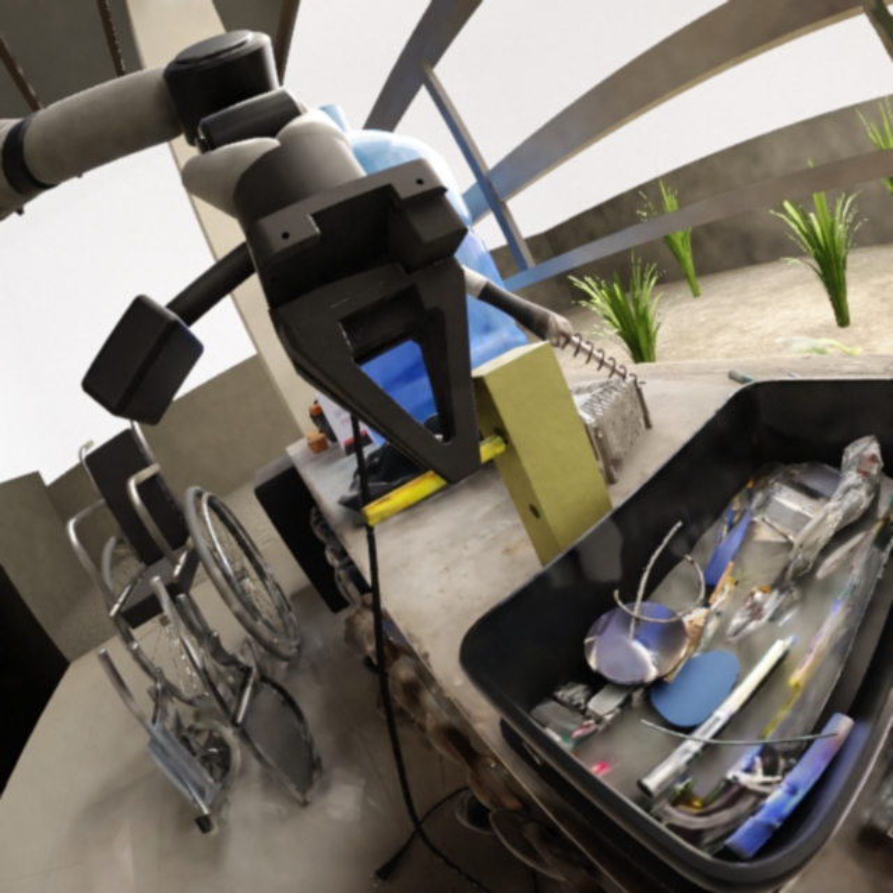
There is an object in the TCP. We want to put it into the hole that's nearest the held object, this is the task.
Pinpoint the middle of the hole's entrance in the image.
[501, 435]

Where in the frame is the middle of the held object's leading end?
[500, 441]

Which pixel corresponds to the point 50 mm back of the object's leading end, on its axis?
[391, 503]

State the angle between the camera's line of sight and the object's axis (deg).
69 degrees

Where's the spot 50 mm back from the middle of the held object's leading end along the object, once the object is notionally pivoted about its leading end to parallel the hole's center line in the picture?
[393, 505]

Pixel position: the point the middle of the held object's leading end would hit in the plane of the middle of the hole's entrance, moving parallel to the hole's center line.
[504, 439]

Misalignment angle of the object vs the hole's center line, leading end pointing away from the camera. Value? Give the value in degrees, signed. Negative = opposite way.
0

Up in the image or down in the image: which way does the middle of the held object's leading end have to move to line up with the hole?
up
